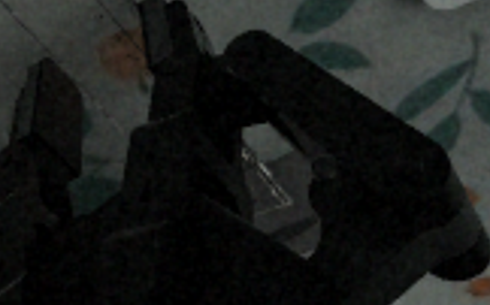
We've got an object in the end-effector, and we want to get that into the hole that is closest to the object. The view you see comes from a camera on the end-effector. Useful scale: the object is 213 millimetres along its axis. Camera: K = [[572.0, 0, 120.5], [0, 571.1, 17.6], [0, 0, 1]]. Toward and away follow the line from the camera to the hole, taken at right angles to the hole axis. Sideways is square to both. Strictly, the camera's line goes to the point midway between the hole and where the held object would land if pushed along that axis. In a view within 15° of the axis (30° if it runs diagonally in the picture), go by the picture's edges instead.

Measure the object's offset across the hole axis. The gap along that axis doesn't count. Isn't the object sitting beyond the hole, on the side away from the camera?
Yes
